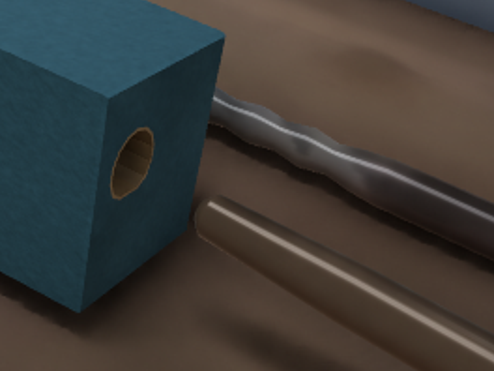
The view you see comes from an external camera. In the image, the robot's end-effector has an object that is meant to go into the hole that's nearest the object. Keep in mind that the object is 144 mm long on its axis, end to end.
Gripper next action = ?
Swing the object's rear end 4° toward the top of the picture and 3° nearer to the camera, pivoting on its leading end. Shift the object 1.6 mm toward the top of the picture and 3.0 mm nearer to the camera. Then slide it straight in.
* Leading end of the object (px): (200, 210)
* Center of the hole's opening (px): (133, 163)
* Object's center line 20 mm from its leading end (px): (340, 289)
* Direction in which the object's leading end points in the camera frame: [-0.83, -0.50, 0.26]
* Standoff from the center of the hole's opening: 9.4 mm
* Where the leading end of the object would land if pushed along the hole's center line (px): (137, 180)
